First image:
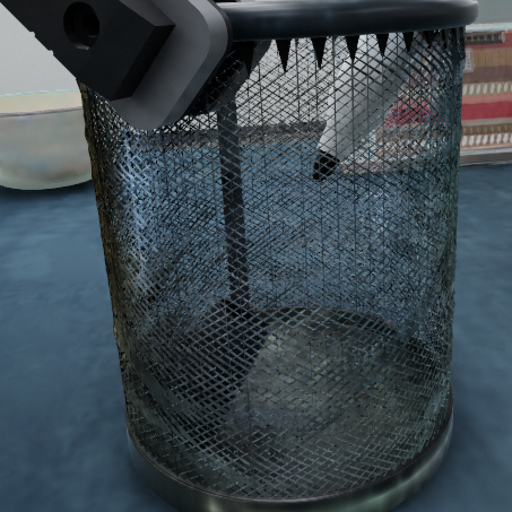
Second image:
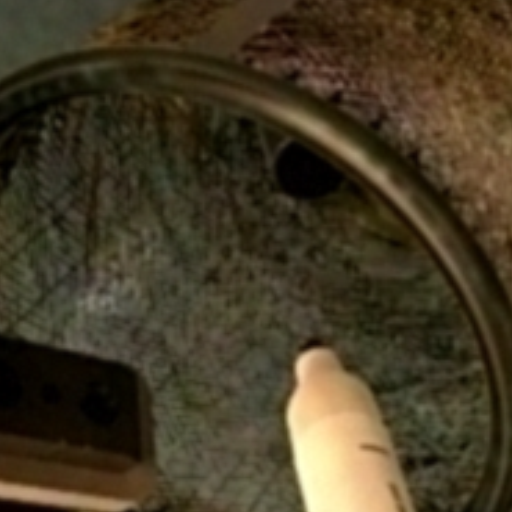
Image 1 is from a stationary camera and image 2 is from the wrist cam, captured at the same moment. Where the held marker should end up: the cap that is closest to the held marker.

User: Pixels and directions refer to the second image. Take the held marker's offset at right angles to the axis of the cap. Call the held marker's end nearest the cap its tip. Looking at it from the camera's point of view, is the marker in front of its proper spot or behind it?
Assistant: behind
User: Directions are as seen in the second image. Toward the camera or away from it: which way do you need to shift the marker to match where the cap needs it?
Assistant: Toward
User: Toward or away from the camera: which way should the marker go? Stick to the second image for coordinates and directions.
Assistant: Toward the camera
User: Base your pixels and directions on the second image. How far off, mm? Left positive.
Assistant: 8.2 mm
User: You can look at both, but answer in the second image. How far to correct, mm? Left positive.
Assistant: -8.2 mm
